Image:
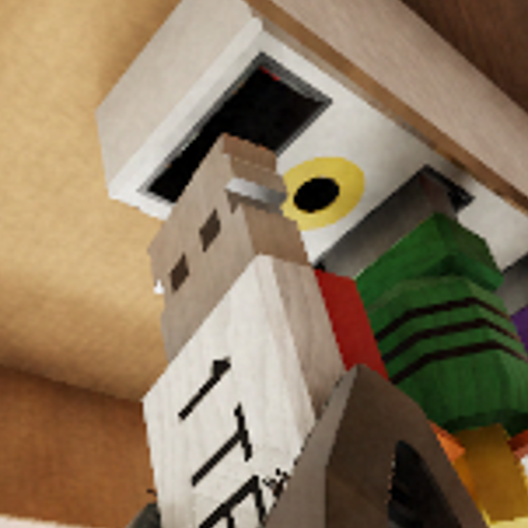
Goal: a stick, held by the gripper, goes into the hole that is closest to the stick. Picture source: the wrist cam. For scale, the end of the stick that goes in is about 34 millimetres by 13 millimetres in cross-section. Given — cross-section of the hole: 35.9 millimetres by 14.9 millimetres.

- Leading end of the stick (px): [207, 197]
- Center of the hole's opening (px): [232, 147]
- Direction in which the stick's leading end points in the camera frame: [-0.19, -0.83, 0.52]
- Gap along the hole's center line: 12 mm
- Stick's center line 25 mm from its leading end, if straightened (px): [229, 287]

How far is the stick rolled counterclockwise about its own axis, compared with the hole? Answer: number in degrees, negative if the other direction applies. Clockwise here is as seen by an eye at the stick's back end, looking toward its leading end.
10

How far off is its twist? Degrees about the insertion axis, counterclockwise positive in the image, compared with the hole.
+10

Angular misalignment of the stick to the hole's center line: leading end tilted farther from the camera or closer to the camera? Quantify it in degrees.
1° farther

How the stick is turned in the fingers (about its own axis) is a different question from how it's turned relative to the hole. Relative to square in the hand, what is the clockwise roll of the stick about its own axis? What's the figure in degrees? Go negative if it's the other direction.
-10

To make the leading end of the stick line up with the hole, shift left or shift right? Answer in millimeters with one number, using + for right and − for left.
8

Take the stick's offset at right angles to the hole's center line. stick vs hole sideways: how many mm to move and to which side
8 mm, right
